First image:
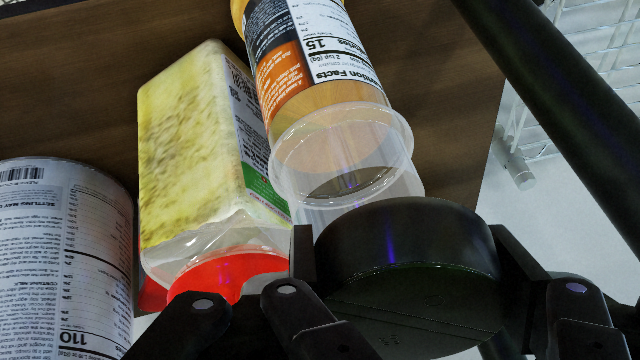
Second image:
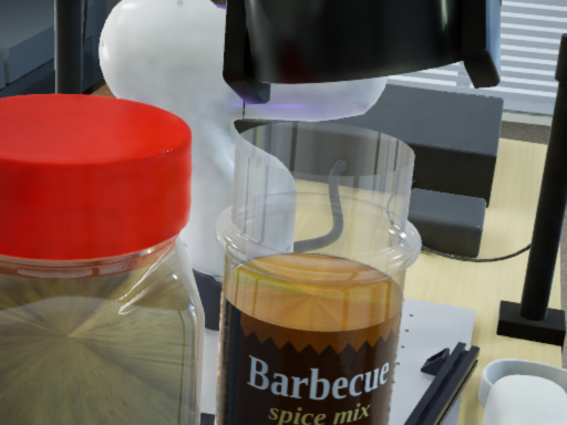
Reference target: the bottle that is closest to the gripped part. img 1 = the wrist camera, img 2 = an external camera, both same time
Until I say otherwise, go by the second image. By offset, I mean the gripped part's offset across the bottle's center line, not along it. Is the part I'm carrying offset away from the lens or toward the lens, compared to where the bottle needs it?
It's offset away from the lens.
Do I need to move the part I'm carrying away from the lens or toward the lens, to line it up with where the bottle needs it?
I need to move it toward the lens.
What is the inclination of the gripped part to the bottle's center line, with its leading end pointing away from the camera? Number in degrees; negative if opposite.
-6
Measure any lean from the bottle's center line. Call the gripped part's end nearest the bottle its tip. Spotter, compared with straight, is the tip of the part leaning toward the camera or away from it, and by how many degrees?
Toward the camera, 6°
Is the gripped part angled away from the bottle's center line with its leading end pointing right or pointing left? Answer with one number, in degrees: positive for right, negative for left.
11
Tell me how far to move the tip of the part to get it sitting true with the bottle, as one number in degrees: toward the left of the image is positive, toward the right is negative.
11°
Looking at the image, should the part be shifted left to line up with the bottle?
Yes
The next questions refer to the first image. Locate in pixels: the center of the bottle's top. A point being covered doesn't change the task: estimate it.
(344, 167)
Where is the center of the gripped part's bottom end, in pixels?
(401, 254)
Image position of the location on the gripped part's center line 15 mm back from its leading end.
(407, 297)
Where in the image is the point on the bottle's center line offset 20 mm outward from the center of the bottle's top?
(359, 210)
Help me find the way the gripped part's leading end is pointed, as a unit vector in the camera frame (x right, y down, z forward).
[-0.02, -0.73, 0.68]
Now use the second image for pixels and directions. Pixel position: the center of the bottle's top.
(319, 222)
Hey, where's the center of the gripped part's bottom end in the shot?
(362, 65)
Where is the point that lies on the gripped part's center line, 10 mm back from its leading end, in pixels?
(358, 25)
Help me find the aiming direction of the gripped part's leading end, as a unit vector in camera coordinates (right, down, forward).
[0.12, 0.96, 0.24]
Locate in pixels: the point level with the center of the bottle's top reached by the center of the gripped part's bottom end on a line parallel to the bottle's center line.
(347, 221)
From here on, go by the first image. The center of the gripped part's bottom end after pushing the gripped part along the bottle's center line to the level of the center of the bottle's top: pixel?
(362, 156)
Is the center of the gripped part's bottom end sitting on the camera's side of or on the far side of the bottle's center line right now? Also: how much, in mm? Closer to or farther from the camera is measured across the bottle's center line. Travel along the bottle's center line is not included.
2.2 mm to the camera's side
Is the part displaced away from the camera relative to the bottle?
No
